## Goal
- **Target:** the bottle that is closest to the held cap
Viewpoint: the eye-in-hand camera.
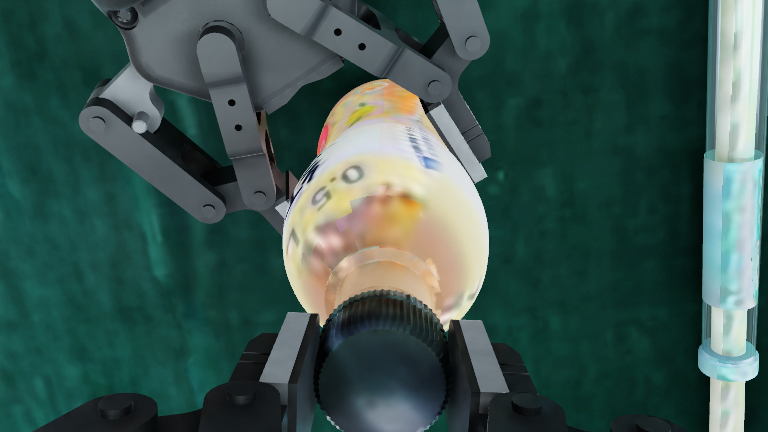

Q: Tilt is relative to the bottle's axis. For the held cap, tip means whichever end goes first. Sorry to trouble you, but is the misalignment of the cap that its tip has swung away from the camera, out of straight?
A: Yes
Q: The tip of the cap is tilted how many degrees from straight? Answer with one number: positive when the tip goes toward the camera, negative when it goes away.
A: -3°
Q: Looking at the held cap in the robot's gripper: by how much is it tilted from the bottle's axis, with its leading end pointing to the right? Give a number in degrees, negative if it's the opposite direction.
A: 0
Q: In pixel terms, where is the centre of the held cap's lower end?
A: (383, 349)
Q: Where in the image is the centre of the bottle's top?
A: (382, 332)
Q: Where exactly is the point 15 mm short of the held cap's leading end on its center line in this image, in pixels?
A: (382, 382)
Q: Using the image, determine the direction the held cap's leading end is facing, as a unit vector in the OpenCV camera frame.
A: [0.01, -0.28, 0.96]
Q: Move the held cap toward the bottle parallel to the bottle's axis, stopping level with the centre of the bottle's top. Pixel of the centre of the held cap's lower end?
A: (383, 333)
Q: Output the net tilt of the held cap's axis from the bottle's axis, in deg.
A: 3 deg
